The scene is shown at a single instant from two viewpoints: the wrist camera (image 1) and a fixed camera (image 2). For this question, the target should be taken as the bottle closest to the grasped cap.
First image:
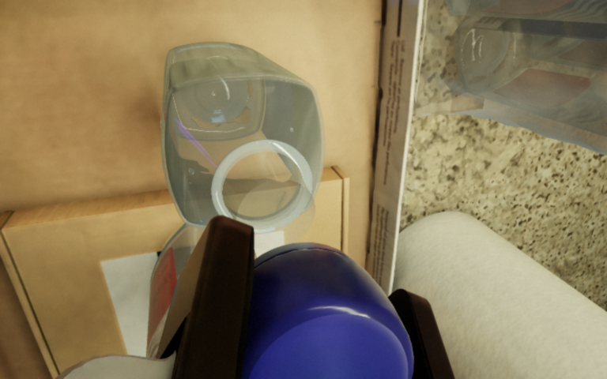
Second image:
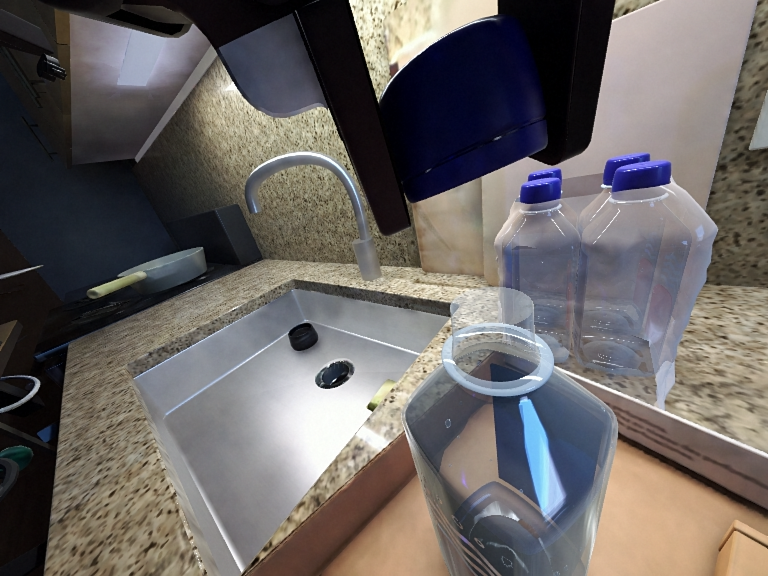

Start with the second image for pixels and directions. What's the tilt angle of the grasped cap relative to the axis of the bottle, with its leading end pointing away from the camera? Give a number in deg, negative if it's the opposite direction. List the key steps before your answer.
If it were straight, the grasped cap would be seen about 84° from end-on
It's seen about 88° from end-on
Its rear end leans 88 - 84 = 4° farther from the camera, so its leading end points closer to the camera
So: -4

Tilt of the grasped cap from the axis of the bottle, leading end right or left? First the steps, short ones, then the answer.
Leading end at (471, 177)
20 mm back along its center line: (443, 80)
If it were straight, that would be at (462, 69)
The difference has a component of 21.0 px left
At about 5.45 px/mm, that's 21.0 / 5.45 = 3.9 mm
Its rear end leans asin(3.9 / 20) = 11° that way, so its leading end points right
So: right

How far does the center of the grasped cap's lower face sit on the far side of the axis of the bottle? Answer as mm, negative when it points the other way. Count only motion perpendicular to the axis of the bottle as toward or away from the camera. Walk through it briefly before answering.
The second image: leading end at (471, 177), bottle at (489, 304)
The first image: leading end at (298, 309), bottle at (277, 216)
Let g be the gap along the axis, d the offset away from the second image's camera, and s the offset to the right in the second image
s ≈ -2.0 mm
In the second image it looks 28.8 mm out along the axis: 0.85 g + 0.52 d + 0.01 s = 28.8
In the first image it looks -4.6 mm across the axis (right is positive): 0.96 d + 0.28 s = -4.6
Solving: g = 36.5 mm, d = -4.2 mm
So: -4.2

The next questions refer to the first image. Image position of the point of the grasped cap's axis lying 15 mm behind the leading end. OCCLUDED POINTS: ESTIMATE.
(317, 358)

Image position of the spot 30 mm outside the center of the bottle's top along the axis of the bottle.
(309, 282)

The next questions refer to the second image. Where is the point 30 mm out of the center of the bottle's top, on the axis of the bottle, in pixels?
(482, 201)

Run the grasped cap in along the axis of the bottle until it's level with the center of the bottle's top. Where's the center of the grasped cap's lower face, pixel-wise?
(482, 312)

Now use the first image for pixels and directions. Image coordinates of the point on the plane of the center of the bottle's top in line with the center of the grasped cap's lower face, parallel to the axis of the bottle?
(261, 221)
